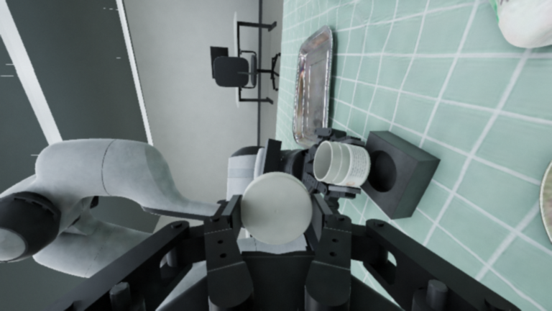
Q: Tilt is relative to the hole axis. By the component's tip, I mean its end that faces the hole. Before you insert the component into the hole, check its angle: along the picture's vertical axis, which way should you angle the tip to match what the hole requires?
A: Up

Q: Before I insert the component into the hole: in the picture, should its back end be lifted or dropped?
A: Dropped

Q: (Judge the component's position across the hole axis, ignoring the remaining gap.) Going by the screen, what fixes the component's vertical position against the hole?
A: Bring it lower
